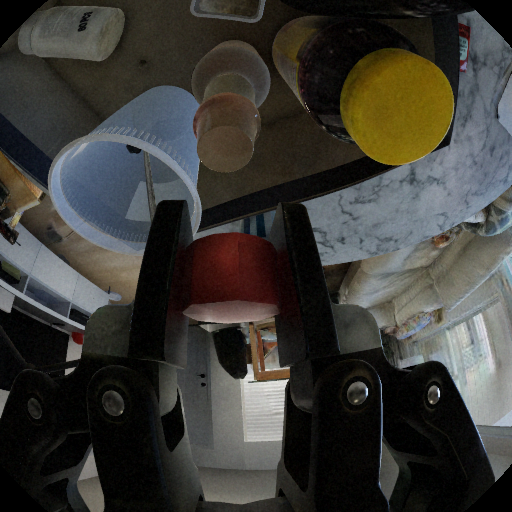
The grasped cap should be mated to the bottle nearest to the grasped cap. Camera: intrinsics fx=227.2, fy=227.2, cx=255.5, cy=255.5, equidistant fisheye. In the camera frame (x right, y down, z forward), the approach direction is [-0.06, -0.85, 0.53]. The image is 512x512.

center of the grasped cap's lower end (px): (230, 258)
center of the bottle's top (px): (225, 150)
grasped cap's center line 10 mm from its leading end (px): (231, 295)
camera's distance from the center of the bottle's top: 7.5 cm
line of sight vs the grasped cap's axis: 63°
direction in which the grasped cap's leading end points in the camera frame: [-0.06, -0.89, 0.45]
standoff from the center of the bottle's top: 33.2 mm
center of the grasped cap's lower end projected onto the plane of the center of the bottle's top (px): (231, 177)
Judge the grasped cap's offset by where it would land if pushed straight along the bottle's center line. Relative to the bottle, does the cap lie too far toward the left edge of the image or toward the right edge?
It lies too far toward the right edge.
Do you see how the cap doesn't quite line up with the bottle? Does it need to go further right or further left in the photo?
It needs to go further left.
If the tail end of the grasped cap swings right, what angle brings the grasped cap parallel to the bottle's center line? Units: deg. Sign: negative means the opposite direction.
0
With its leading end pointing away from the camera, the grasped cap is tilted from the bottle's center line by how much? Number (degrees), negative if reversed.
-5
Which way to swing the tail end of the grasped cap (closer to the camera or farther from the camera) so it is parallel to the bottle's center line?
closer
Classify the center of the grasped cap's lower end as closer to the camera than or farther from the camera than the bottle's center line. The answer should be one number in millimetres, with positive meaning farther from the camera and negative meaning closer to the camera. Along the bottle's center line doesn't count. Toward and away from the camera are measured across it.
10.9
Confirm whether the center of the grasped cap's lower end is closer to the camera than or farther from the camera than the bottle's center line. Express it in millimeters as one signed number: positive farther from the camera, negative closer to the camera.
10.9
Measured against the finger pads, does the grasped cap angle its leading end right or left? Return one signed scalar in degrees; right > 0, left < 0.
0
